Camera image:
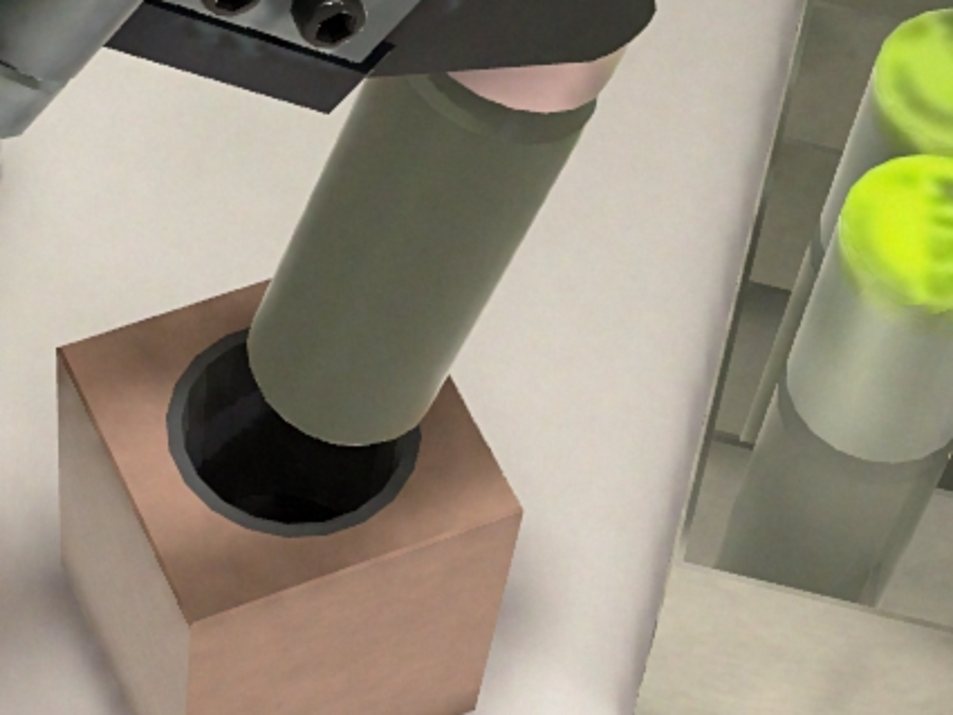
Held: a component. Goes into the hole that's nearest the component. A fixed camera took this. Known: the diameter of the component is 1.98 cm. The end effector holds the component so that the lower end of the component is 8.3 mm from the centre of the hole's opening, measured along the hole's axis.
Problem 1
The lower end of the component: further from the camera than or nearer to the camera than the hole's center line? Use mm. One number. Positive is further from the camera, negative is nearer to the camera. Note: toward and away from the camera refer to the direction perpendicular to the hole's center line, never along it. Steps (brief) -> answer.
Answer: Leading end at (335, 376), hole at (294, 427)
Gap along the axis ≈ 8.3 mm
Pushed straight in, it lands at (329, 419)
Its miss has a component of 11.6 px further from the camera
Scale that way ≈ 8.11 px/mm
Offset = 11.6 / 8.11 = 1.4 mm
=> 1.4
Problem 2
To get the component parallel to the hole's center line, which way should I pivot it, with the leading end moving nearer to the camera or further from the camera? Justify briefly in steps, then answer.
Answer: Leading end at (335, 376)
30 mm back along its center line: (433, 183)
If it were straight, that would be at (357, 200)
The difference has a component of 33.3 px further from the camera
At about 8.59 px/mm, that's 33.3 / 8.59 = 3.9 mm
Its back end leans asin(3.9 / 30) = 7° that way, so its leading end points nearer to the camera
=> further
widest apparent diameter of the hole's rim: 223 px
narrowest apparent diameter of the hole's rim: 187 px
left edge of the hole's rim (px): (181, 413)
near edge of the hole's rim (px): (282, 523)
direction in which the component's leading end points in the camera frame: [-0.33, 0.55, 0.77]
